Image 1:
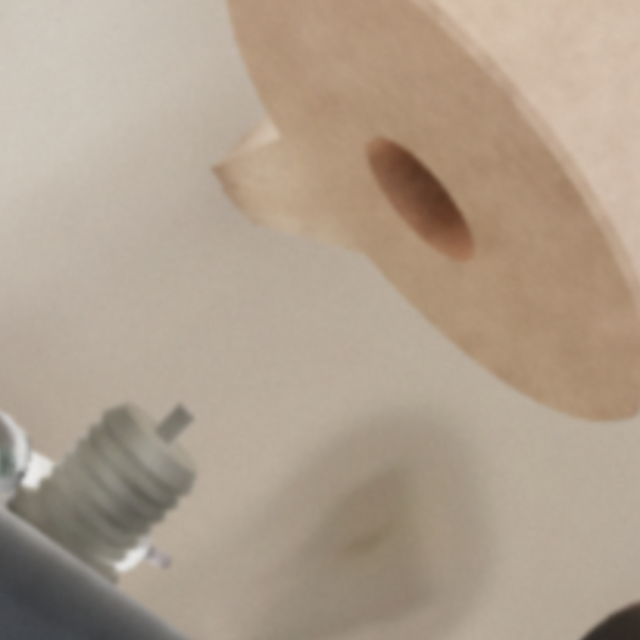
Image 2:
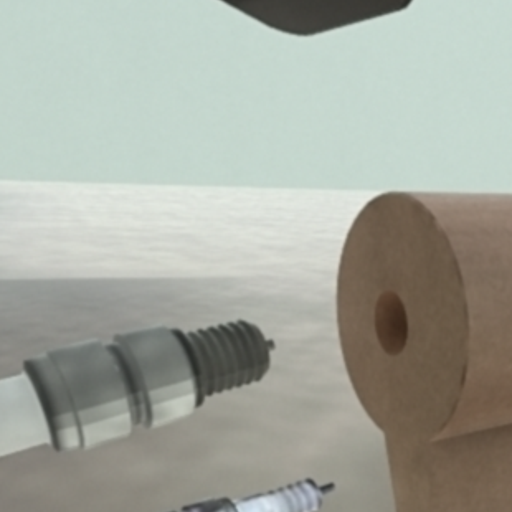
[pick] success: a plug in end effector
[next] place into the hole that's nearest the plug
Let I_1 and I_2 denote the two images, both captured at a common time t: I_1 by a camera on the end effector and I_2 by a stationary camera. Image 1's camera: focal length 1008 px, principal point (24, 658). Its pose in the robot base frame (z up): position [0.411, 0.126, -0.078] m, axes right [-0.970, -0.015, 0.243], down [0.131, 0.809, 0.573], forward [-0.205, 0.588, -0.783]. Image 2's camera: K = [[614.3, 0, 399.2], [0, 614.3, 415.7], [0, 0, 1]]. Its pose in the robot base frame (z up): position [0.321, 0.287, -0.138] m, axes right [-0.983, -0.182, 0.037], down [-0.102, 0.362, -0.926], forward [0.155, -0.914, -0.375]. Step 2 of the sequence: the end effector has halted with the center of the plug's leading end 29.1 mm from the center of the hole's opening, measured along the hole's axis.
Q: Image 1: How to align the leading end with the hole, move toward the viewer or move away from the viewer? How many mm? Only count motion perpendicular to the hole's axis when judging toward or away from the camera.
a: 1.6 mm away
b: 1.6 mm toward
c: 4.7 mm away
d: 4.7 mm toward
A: b
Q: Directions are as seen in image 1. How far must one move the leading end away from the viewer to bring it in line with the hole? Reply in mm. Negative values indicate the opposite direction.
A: -1.6
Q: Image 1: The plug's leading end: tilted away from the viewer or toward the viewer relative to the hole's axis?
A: Toward
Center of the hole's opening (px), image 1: (419, 200)
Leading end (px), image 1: (189, 408)
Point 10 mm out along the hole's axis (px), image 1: (337, 275)
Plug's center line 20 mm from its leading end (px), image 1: (64, 538)
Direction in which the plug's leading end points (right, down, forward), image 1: [0.65, -0.65, -0.40]
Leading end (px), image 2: (274, 343)
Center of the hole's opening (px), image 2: (390, 323)
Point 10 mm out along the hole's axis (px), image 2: (352, 327)
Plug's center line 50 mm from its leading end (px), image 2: (9, 415)
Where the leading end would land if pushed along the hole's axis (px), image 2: (391, 330)
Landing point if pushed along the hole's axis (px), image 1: (413, 203)
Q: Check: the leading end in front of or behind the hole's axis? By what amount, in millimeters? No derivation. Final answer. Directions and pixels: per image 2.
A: In front, 0.3 mm
